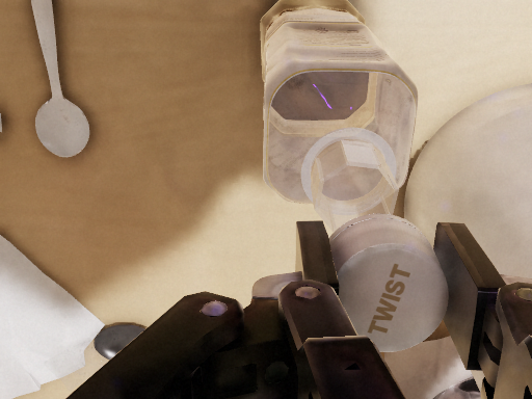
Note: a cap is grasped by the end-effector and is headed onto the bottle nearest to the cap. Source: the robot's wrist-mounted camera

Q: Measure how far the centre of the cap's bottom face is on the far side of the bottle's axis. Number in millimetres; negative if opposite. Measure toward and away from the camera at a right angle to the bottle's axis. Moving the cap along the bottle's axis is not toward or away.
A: 8.3
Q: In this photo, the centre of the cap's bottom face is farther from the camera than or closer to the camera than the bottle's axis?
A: farther
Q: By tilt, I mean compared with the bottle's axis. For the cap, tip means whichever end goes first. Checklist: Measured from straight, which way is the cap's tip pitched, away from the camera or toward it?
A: The tip is pitched 10° away from the camera.
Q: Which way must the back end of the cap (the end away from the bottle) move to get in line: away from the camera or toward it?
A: Away from the camera
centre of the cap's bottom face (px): (375, 267)
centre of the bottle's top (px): (356, 199)
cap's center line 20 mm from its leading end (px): (388, 298)
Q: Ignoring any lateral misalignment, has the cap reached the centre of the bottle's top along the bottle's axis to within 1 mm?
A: no
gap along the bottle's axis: 26.6 mm
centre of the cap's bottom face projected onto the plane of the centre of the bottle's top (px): (362, 222)
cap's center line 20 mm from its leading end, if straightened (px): (388, 311)
